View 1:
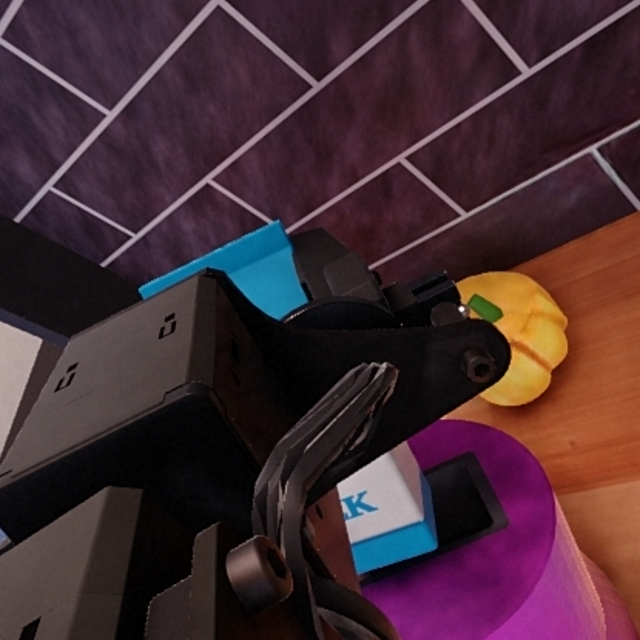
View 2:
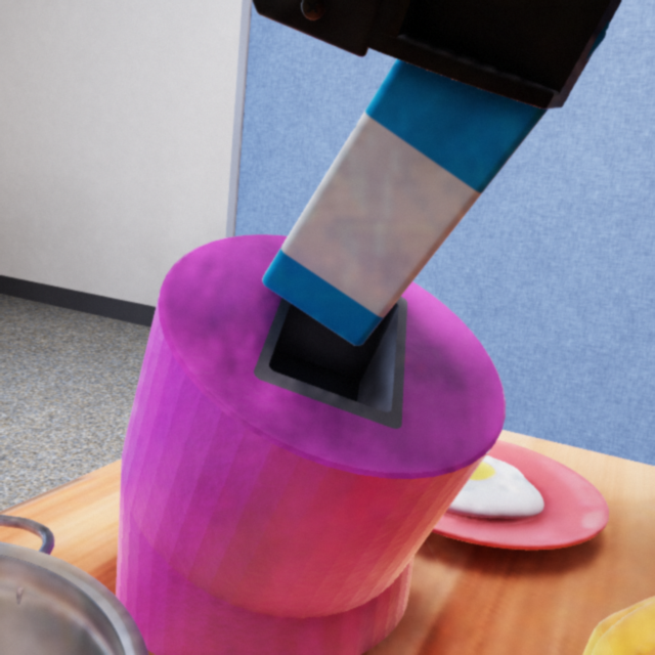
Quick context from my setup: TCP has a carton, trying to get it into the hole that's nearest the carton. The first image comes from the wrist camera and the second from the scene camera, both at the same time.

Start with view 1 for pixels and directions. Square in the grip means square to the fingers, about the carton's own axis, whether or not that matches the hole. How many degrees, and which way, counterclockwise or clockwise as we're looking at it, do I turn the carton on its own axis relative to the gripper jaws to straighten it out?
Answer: 9 degrees counterclockwise

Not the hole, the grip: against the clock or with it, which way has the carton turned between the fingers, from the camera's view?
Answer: with

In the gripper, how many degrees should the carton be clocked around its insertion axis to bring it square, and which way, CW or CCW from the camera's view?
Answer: 9° CCW

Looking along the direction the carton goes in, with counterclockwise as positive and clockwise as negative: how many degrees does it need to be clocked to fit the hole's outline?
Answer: 7°

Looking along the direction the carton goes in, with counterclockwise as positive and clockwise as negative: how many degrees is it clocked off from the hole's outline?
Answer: -7°

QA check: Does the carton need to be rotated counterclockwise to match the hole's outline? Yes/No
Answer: Yes

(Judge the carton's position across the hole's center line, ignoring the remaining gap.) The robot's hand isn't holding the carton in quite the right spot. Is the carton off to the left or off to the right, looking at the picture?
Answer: It's off to the left.

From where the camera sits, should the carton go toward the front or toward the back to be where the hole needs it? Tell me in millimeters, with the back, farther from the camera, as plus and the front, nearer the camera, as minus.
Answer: +3 mm

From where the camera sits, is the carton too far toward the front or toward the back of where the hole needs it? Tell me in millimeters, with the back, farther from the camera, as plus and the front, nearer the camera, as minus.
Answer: -3 mm

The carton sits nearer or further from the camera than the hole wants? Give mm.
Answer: Nearer, 3 mm.

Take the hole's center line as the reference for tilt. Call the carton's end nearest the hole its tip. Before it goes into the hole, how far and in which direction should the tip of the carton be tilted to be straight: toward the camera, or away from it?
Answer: 10° away from the camera
